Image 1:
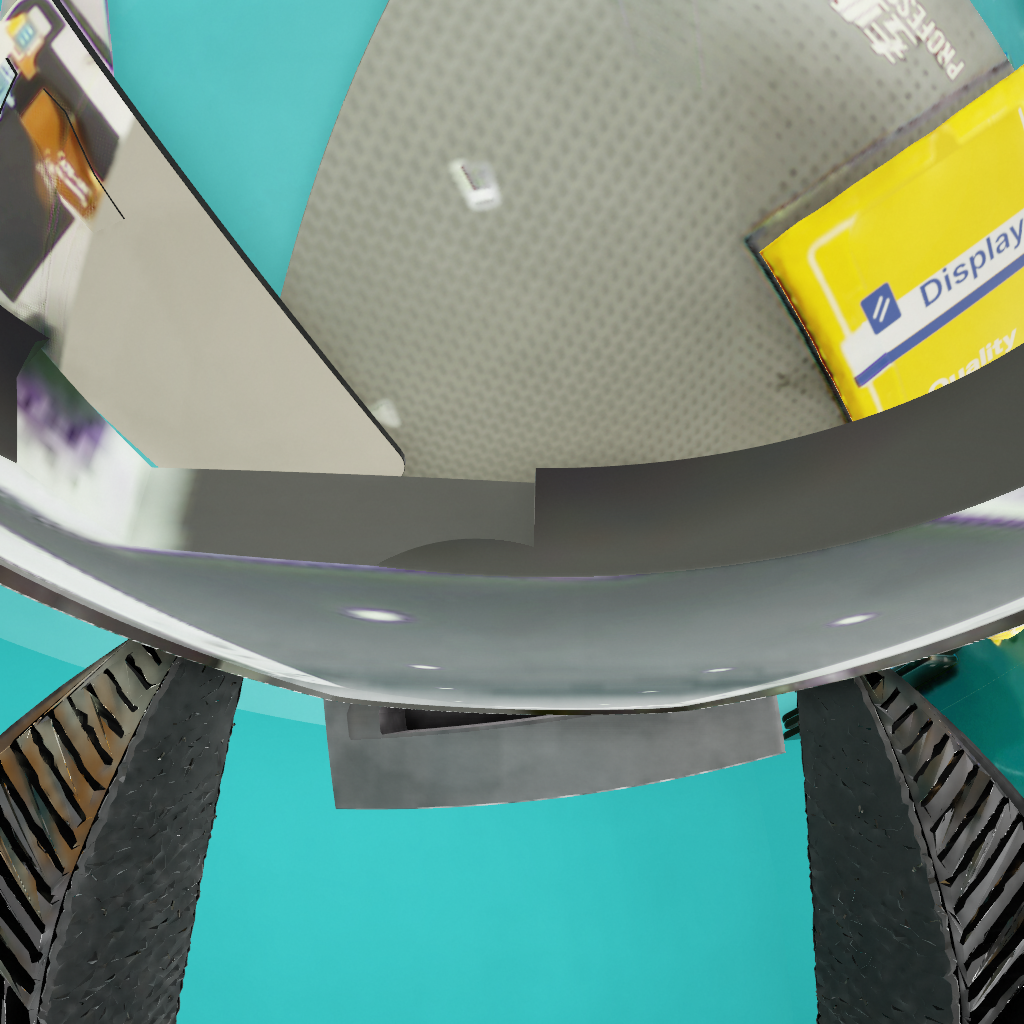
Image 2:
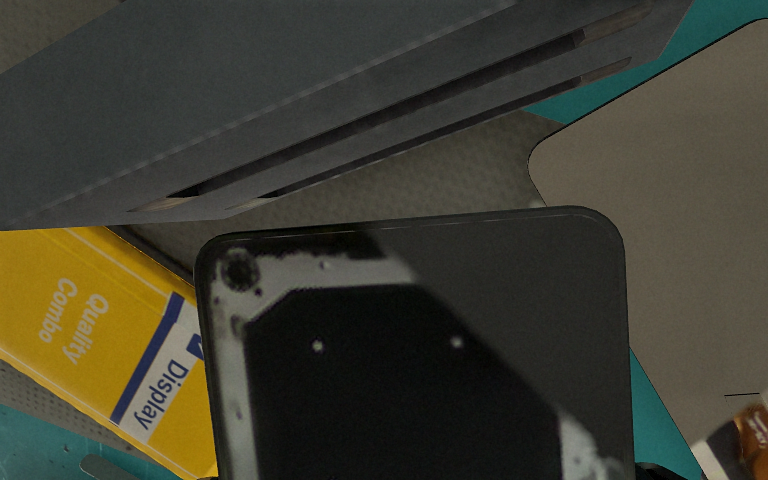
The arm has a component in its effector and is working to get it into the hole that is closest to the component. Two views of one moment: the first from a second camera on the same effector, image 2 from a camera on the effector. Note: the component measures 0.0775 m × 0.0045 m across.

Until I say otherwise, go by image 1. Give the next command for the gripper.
Swing the component's back end 12.8 degrees to the left and 4.8 degrees toward the bottom of the picture, pivoting on its leading end. Turn it 9.0 degrees anticlockwise, as seen from its back end. Move the component 1.7 mm to the right. Then slide it straight in.
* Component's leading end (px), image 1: (510, 704)
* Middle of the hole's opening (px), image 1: (530, 702)
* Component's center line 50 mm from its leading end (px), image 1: (528, 683)
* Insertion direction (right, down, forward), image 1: [0.18, 0.32, 0.93]
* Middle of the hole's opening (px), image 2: (353, 128)
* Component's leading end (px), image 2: (391, 219)
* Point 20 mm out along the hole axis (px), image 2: (385, 234)
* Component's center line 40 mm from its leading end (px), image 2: (410, 432)
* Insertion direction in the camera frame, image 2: [-0.29, -0.96, 0.03]
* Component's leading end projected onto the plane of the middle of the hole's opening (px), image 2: (362, 125)
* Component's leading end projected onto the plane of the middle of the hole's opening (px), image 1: (523, 702)
